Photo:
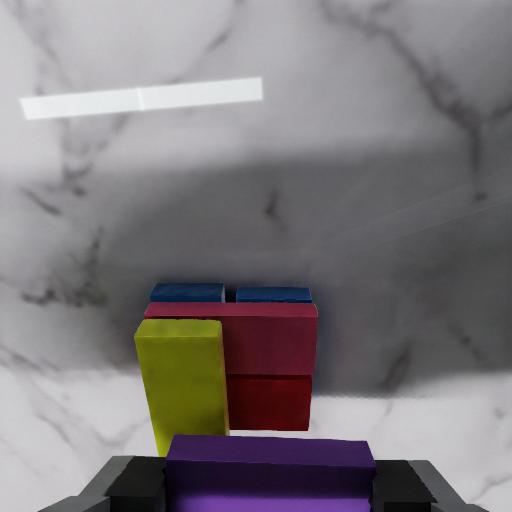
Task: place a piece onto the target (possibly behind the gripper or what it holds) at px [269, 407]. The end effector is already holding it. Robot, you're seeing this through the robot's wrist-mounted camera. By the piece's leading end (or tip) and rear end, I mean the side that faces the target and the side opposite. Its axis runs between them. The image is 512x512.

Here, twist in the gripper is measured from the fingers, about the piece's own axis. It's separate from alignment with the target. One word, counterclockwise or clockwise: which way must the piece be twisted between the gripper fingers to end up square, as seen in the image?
counterclockwise
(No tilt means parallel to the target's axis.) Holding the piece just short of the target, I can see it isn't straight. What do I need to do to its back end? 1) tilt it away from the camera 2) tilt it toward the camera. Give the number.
1
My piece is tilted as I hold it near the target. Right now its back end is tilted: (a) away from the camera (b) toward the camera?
b
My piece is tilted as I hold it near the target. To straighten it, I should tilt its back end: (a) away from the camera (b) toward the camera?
a
